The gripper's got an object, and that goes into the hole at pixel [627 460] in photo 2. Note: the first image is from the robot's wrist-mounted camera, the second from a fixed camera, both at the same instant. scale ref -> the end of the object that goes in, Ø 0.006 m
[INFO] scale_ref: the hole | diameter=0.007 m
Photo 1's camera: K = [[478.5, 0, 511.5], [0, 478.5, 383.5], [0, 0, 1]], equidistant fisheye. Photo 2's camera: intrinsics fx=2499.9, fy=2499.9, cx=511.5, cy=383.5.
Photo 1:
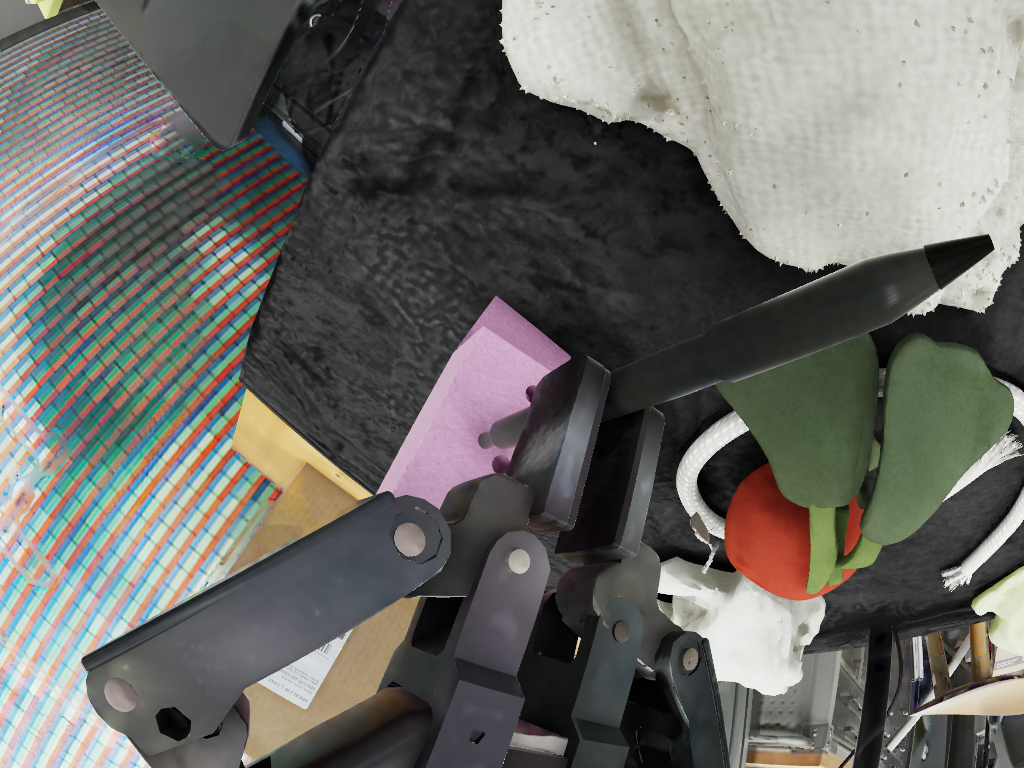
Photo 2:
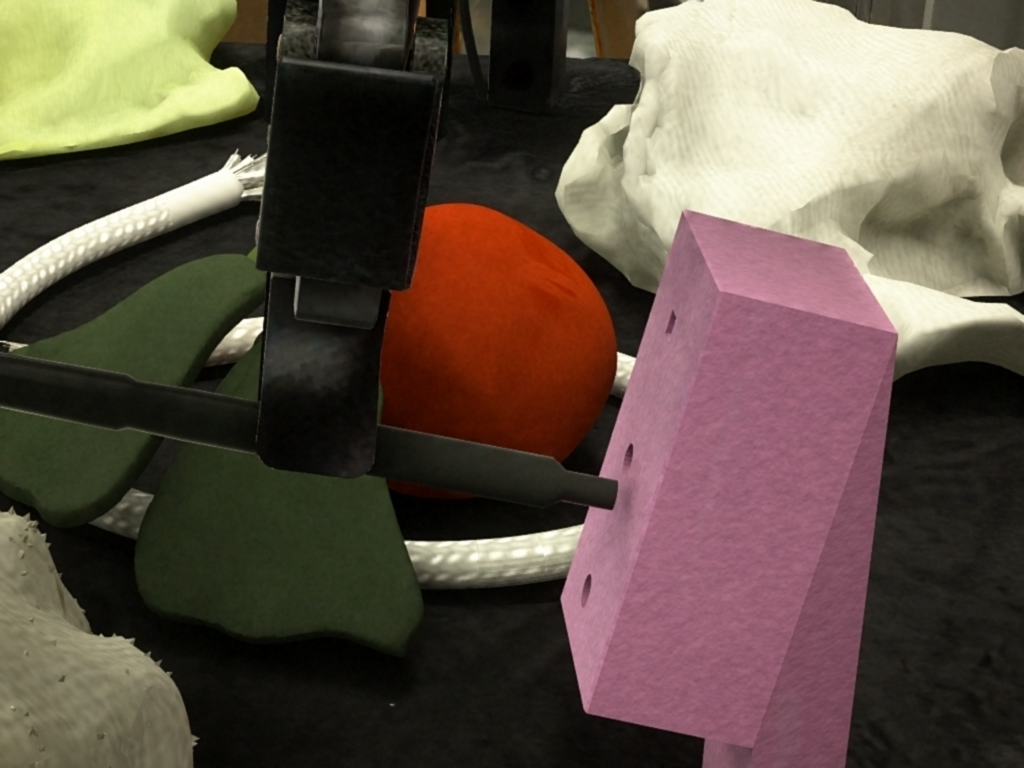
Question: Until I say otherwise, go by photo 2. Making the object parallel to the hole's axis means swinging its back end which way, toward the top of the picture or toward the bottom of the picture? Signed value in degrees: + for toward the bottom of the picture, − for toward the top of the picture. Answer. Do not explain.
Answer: -2.1
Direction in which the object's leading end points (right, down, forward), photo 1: [-0.48, 0.26, 0.84]
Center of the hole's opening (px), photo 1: x=501, y=465
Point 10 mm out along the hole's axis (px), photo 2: x=579, y=449
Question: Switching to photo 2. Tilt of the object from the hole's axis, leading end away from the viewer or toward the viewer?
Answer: Toward
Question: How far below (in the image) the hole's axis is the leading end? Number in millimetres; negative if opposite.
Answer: 7
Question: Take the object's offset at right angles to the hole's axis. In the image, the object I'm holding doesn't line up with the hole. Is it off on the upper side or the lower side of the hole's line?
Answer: lower
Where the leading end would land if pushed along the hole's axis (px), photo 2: x=627, y=498
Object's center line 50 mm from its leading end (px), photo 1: x=575, y=409
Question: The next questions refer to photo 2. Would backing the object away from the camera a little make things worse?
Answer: No
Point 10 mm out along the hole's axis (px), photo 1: x=513, y=462
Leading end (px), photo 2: x=614, y=495
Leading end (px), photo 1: x=486, y=440
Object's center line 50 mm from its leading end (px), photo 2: x=360, y=447
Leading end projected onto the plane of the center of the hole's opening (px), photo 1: x=483, y=441
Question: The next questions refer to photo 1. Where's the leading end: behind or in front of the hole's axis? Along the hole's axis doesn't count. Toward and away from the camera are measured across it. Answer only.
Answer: In front
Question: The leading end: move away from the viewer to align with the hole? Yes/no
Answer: Yes
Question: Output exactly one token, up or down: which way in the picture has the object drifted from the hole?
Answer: up
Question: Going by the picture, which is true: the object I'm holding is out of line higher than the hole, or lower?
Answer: higher
